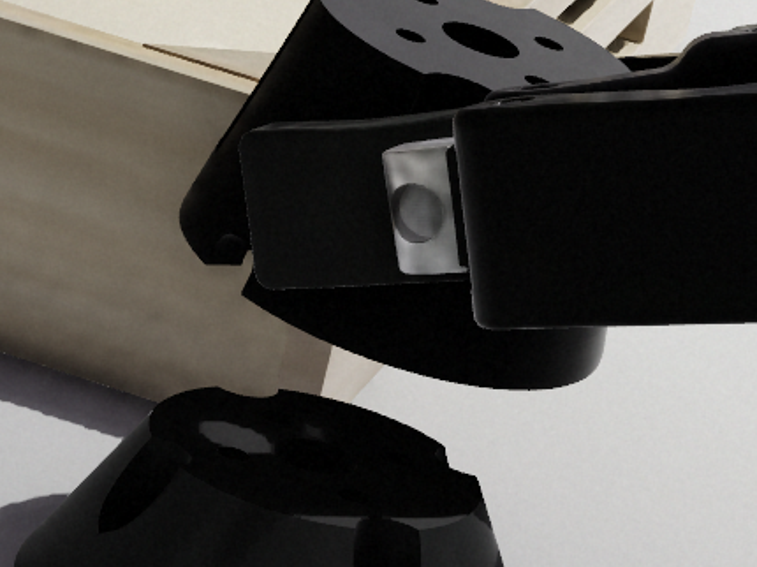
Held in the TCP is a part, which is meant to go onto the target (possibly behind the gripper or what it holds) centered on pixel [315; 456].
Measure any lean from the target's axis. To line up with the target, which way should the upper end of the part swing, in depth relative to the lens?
Away from the lens
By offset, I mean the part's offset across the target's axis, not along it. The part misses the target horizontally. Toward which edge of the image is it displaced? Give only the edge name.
right
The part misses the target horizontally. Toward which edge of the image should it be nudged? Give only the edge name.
left
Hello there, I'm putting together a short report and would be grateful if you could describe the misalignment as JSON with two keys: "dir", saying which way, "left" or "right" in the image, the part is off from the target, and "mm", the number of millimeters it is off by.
{"dir": "right", "mm": 4}
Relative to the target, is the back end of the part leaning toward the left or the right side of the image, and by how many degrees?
Toward the right side, 6 degrees
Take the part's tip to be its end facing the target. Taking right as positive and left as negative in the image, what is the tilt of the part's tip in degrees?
-6°
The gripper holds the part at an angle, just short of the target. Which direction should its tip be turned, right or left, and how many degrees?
Right, 6 degrees
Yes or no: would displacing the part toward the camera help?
Yes
